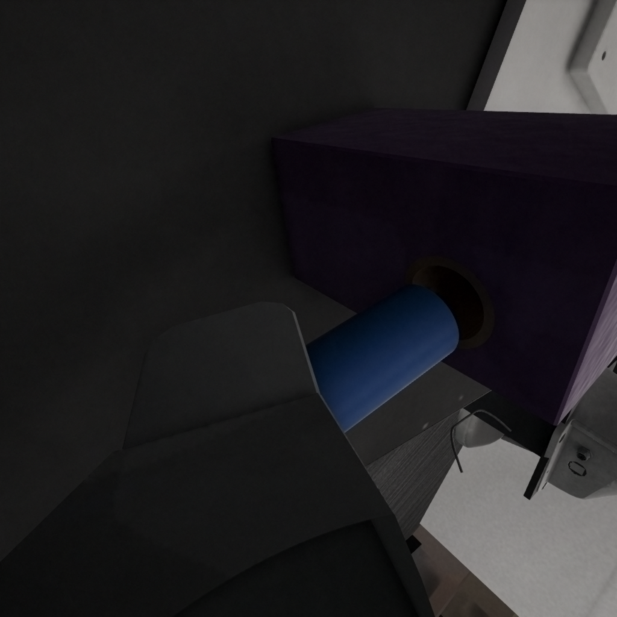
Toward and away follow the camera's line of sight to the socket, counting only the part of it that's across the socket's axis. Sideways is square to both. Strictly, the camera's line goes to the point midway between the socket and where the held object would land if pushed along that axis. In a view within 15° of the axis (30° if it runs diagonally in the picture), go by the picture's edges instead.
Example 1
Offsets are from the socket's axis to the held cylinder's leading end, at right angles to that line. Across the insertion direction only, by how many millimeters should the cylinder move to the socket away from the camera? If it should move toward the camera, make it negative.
+3 mm
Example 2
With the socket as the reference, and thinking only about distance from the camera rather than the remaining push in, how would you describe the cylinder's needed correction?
Further from the camera
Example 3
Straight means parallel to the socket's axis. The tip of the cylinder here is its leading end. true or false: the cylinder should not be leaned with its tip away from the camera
false
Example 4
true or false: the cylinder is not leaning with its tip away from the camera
true
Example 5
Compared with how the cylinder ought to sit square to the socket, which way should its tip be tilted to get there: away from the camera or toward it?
Away from the camera
